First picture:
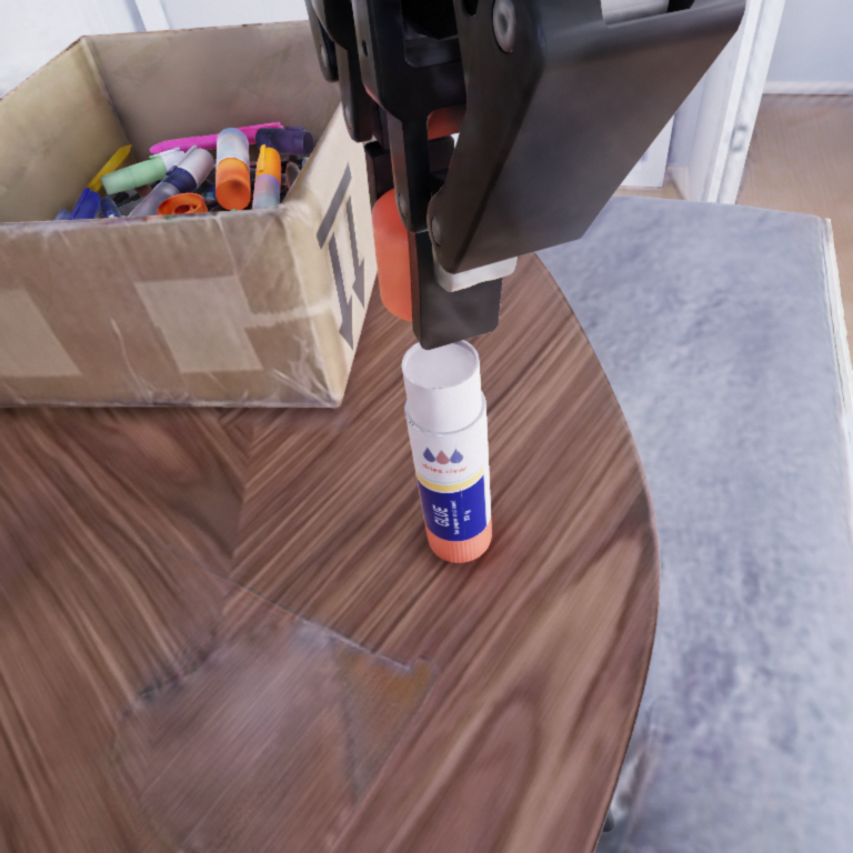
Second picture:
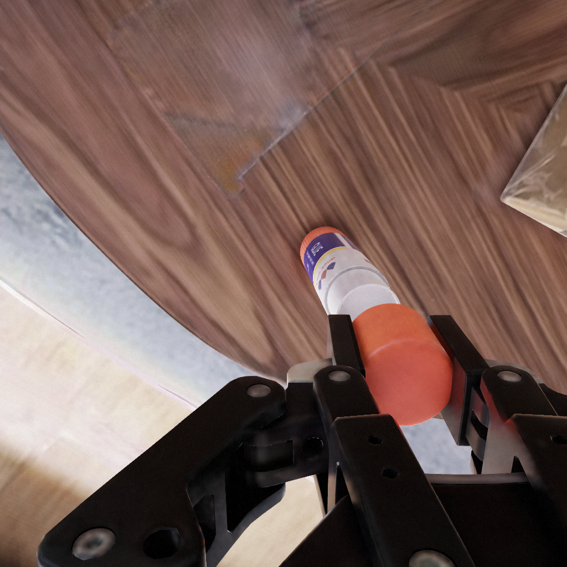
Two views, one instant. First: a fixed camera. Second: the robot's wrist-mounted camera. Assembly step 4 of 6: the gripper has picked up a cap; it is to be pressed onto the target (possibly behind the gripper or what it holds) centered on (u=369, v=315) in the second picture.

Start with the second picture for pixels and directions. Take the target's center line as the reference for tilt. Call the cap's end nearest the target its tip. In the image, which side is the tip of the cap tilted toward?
Right

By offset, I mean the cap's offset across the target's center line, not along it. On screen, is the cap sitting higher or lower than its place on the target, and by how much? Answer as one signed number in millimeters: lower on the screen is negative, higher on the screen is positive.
+1.2 mm

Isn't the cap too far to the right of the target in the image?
No

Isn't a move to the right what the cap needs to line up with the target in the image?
Yes
